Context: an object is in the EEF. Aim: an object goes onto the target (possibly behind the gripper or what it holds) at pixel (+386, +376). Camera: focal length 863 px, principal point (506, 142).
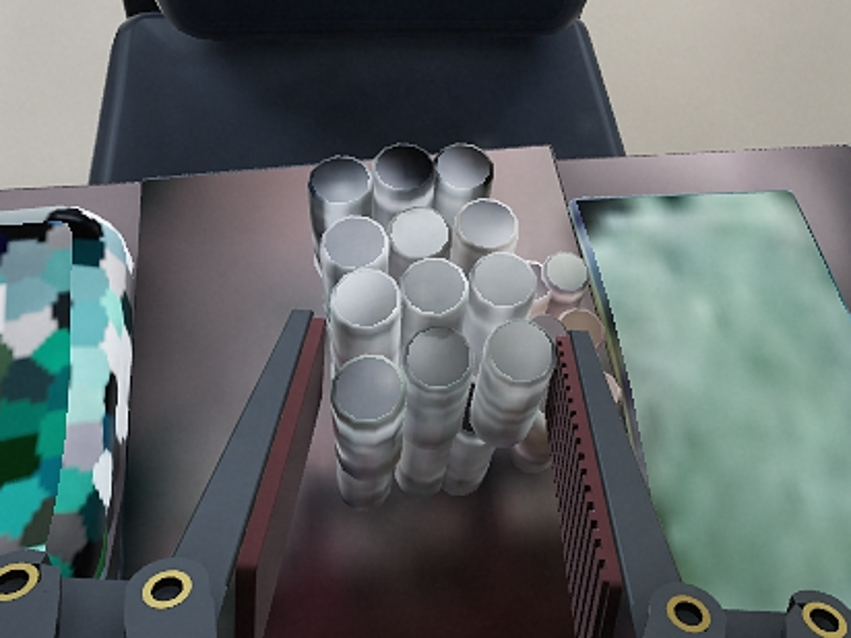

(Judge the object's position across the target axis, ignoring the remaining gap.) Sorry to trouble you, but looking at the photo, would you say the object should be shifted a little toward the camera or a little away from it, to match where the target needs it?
away
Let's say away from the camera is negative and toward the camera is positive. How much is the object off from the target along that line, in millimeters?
+10 mm
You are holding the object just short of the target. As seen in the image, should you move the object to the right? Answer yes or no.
No
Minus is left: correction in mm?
-9 mm
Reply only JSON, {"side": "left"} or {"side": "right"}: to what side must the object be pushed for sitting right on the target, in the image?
{"side": "left"}
